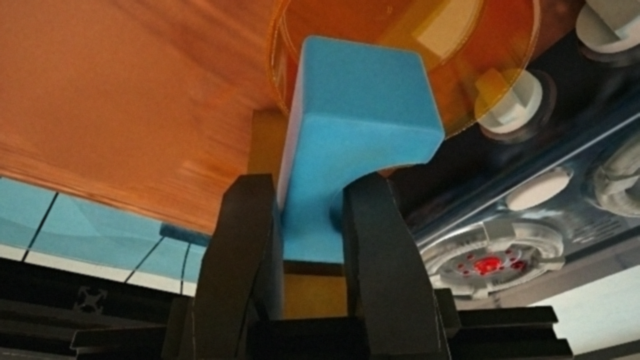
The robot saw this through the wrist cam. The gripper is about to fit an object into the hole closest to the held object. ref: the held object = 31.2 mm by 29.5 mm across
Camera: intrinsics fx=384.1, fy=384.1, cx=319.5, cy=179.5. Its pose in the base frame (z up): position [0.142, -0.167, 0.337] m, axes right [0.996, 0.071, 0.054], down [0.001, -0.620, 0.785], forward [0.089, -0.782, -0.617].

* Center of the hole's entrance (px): (313, 237)
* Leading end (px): (318, 225)
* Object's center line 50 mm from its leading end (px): (355, 124)
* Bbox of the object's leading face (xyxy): [273, 188, 364, 266]
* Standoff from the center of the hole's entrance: 1.48 cm
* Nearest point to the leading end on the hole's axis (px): (321, 217)
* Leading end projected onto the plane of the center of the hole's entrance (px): (311, 245)

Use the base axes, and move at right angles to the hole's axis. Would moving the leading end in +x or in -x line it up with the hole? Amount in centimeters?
+x, 0.11 cm

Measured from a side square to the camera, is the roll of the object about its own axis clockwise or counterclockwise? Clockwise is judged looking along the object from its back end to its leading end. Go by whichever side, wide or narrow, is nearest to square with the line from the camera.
Counterclockwise

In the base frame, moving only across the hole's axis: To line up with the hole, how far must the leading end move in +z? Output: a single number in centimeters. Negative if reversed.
-0.34

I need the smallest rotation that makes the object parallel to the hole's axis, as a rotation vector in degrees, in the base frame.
[0, 0, -1]

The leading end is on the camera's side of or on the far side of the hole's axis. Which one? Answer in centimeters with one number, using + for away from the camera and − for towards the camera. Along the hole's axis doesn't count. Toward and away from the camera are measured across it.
-0.35

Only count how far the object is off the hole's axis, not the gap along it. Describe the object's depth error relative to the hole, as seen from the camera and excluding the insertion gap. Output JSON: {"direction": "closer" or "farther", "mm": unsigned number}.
{"direction": "closer", "mm": 3.5}

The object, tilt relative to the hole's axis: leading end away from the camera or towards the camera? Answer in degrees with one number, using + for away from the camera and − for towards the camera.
1

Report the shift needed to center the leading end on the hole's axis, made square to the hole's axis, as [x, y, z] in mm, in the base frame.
[1.1, -0.2, -3.4]

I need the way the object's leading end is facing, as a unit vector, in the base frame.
[-0.12, -0.99, -0.01]

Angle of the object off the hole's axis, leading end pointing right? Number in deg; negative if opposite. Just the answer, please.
1

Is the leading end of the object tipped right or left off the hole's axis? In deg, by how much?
Right, 1°
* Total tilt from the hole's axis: 1°
